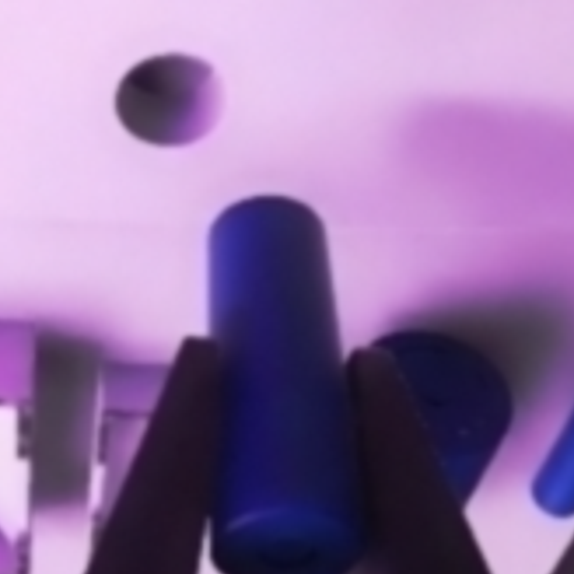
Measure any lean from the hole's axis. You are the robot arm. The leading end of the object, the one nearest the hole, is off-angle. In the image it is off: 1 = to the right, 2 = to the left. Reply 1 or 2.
1

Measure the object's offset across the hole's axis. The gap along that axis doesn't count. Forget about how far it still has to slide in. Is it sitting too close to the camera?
No

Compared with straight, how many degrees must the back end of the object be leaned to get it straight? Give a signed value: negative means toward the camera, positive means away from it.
+2.5°

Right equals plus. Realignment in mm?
-10 mm

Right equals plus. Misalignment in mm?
10 mm

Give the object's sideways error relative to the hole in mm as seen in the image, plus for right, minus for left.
+10 mm
